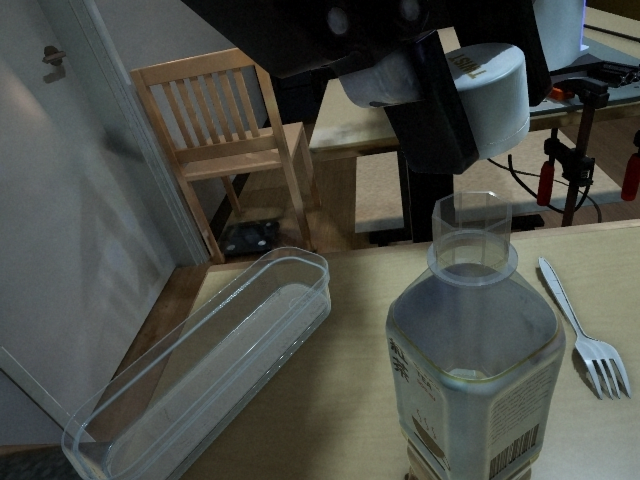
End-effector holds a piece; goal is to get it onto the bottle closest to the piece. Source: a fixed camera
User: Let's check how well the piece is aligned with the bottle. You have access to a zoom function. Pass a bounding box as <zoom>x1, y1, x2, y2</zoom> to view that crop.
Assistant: <zoom>330, 0, 640, 310</zoom>
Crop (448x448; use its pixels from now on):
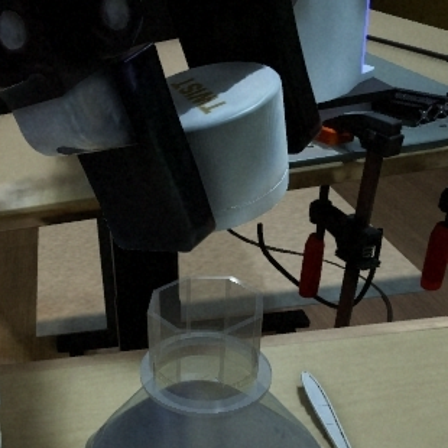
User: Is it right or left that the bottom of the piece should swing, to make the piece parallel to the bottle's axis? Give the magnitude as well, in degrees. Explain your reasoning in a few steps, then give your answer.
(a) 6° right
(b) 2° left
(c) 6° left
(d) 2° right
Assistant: Bottom at (208, 190)
20 mm back along its center line: (198, 101)
If it were straight, that would be at (209, 94)
The difference has a component of 11.2 px left
At about 5.45 px/mm, that's 11.2 / 5.45 = 2.1 mm
Its tail end leans asin(2.1 / 20) = 6° that way, so its bottom points right
Answer: c
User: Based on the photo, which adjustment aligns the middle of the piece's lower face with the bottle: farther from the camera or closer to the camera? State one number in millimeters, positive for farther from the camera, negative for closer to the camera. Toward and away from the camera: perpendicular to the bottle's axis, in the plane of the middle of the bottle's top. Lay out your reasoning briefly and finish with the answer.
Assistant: Bottom at (208, 190), bottle at (204, 302)
Gap along the axis ≈ 24.9 mm
Pushed straight on, it lands at (206, 288)
Its miss has a component of 13.6 px farther from the camera
Scale that way ≈ 2.24 px/mm
Offset = 13.6 / 2.24 = 6.1 mm
Answer: -6.1
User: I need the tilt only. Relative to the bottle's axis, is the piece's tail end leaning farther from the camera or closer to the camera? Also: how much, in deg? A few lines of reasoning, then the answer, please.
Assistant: Bottom at (208, 190)
20 mm back along its center line: (198, 101)
If it were straight, that would be at (209, 94)
The difference has a component of 4.0 px closer to the camera
At about 1.43 px/mm, that's 4.0 / 1.43 = 2.8 mm
Its tail end leans asin(2.8 / 20) = 8° that way, so its bottom points farther from the camera
Answer: 8° closer
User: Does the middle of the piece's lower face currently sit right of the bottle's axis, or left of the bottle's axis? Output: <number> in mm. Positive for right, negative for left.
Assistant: 0.3
